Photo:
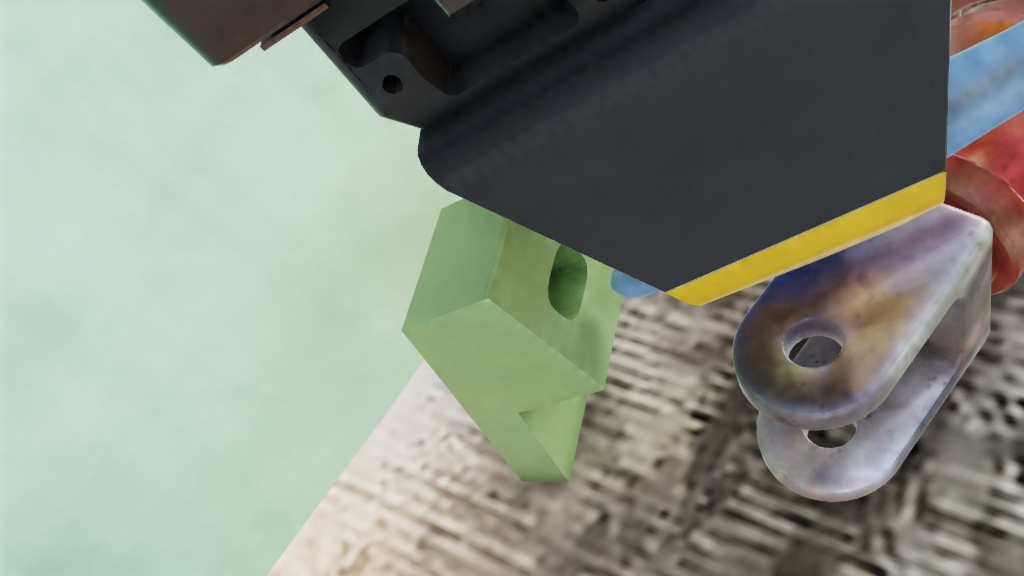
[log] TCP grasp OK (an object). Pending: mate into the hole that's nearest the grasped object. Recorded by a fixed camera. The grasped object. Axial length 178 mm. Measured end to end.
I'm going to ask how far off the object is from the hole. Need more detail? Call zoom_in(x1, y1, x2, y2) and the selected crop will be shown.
zoom_in(510, 210, 690, 390)
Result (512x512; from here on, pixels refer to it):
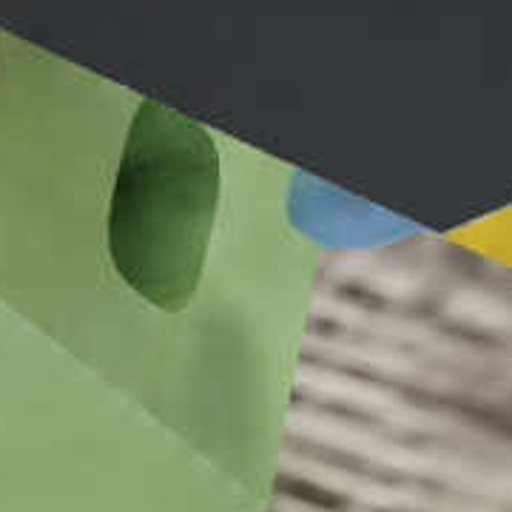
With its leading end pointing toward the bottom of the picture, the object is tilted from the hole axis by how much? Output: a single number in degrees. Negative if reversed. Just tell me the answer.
9
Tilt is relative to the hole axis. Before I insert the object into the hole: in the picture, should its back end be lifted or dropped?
Dropped
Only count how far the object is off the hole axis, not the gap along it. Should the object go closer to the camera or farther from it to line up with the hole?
Closer
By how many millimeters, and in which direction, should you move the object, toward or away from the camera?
5.3 mm toward the camera
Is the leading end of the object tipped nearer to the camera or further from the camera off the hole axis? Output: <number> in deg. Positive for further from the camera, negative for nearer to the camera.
-13
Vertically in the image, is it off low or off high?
Low
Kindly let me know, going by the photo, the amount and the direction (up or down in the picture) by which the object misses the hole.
Down, 3.6 mm
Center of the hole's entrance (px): (165, 201)
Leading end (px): (292, 220)
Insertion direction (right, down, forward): [-0.71, 0.26, 0.66]
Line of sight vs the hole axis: 52°
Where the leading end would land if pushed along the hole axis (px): (236, 239)
